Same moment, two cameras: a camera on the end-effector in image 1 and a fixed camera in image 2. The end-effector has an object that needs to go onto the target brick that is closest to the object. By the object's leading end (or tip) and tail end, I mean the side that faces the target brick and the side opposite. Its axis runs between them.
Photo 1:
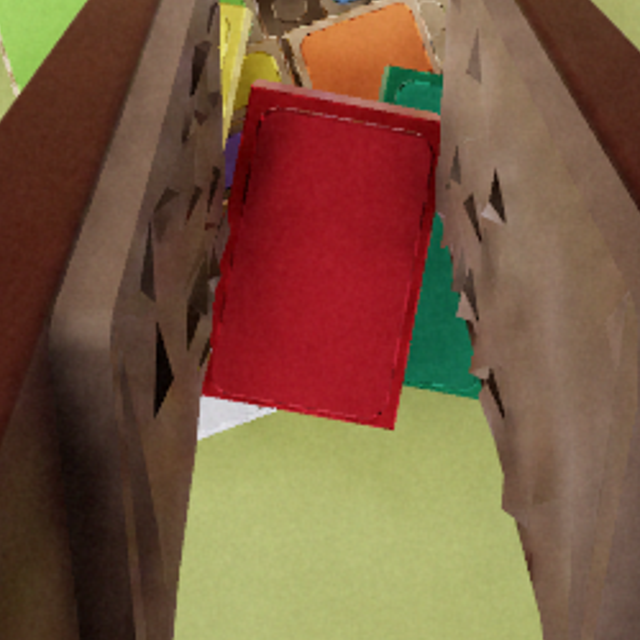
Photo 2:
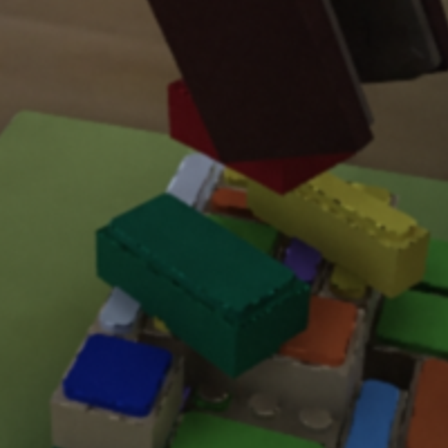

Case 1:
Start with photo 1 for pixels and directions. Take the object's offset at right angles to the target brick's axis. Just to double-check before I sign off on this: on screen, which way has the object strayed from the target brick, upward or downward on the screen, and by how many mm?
Upward, 2.6 mm
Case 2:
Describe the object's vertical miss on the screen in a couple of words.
Too far up
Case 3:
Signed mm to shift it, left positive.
-12.0 mm
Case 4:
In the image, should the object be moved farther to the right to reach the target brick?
Yes
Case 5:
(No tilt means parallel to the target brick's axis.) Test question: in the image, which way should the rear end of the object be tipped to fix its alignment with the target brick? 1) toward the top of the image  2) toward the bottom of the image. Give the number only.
1
